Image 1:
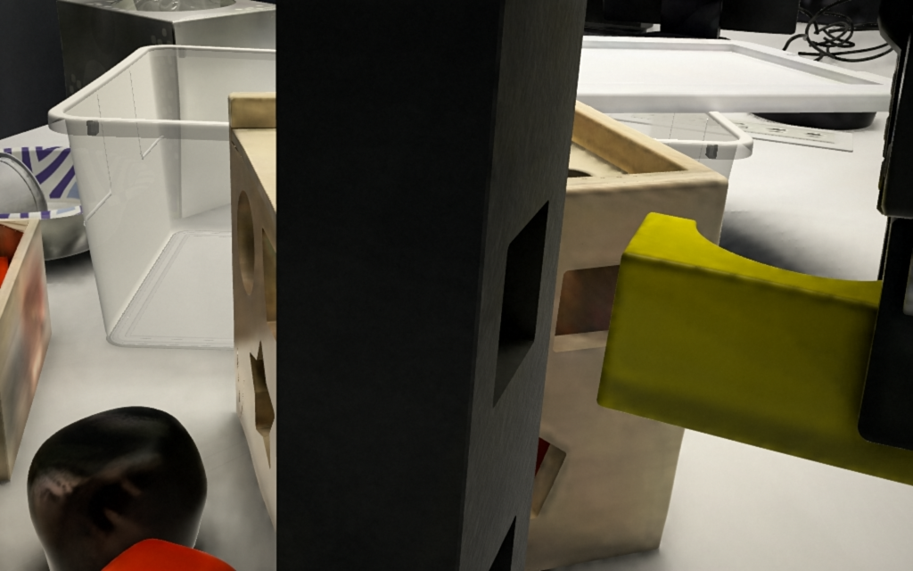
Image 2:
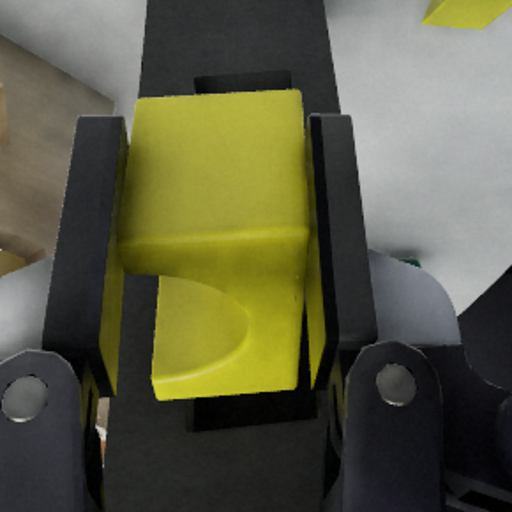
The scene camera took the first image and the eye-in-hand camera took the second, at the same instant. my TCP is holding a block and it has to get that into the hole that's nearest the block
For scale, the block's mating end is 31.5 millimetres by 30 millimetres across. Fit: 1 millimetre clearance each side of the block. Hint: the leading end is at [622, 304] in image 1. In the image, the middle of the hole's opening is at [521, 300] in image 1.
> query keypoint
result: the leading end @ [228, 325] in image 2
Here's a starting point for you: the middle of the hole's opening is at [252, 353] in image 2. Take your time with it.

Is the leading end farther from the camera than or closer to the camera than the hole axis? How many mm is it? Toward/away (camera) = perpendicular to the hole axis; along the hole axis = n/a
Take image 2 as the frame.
0.6 mm closer
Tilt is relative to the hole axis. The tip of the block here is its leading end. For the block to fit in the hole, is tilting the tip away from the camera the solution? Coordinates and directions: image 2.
Yes
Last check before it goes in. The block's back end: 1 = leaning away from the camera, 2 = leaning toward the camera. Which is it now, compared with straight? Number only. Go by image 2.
1
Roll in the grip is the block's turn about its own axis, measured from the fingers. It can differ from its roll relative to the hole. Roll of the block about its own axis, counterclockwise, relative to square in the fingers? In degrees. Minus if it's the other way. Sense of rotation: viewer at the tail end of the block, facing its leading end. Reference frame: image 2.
-1
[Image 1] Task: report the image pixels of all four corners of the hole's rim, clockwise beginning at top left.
[549, 199], [534, 345], [492, 409], [507, 244]
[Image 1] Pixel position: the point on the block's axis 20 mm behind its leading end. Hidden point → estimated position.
[725, 326]
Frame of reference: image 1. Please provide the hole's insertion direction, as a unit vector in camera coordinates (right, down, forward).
[-0.95, -0.17, 0.27]
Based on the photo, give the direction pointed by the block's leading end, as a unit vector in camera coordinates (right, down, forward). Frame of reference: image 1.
[-0.94, -0.21, 0.28]
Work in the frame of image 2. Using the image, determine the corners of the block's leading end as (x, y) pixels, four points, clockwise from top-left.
[166, 265], [290, 259], [299, 393], [156, 402]
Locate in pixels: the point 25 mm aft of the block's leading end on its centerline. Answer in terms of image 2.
[223, 267]
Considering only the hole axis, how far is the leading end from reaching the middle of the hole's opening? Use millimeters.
19.0 mm
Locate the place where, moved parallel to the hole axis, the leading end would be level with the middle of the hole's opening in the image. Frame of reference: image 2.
[233, 358]
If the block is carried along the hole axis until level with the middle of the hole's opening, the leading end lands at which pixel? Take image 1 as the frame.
[528, 287]
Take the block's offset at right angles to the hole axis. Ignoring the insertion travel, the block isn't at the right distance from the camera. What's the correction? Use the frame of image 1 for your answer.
Bring it closer to the camera.
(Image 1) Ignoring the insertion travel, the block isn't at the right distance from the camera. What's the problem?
It's too far from the camera.
